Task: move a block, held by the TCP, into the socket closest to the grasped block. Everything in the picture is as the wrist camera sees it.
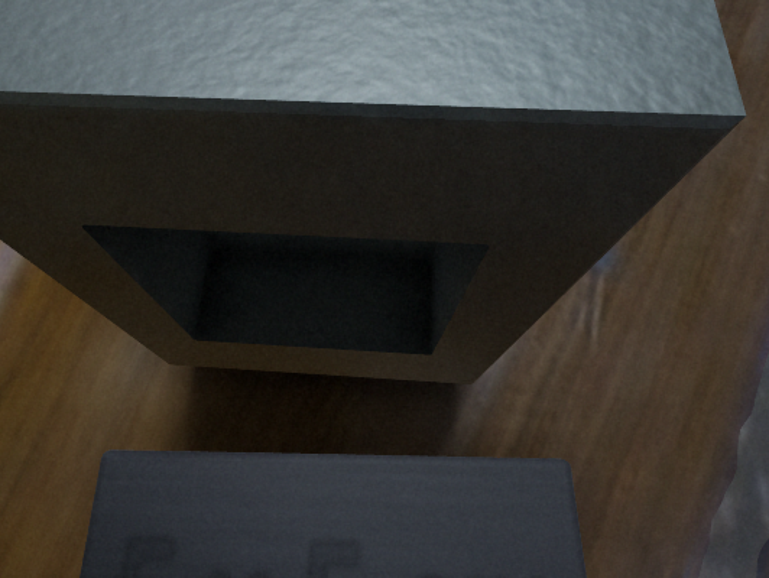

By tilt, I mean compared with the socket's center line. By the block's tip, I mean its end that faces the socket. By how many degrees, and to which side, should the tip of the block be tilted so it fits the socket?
3° to the right
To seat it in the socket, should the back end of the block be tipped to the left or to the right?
left
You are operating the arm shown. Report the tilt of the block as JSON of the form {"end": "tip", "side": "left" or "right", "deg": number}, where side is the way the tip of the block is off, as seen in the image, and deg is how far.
{"end": "tip", "side": "left", "deg": 3}
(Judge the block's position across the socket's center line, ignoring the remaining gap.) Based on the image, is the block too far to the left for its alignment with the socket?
No
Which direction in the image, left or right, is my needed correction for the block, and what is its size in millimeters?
Left, 8.9 mm
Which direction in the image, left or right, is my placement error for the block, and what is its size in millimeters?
Right, 8.9 mm
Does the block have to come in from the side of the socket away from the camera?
No
